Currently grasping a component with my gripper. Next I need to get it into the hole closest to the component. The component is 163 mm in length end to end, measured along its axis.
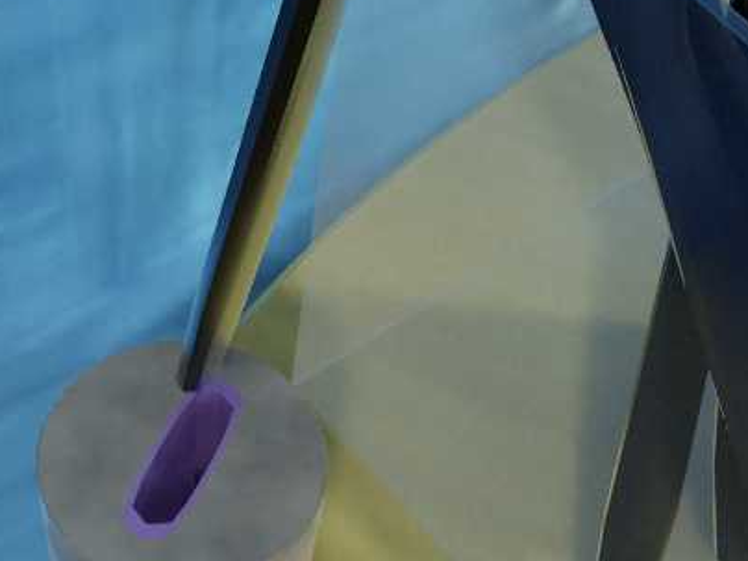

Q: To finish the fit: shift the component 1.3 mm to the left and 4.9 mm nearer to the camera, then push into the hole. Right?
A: No. Tilt the component's rear end 8° to the left and 3° further from the camera, pivoting on its bottom. Then make that move, and push it straight in.
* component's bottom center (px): (200, 370)
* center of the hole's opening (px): (184, 456)
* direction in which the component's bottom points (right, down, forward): [-0.30, 0.43, 0.85]
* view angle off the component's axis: 31°
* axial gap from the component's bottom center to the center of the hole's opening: 7.7 mm
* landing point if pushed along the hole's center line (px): (199, 413)
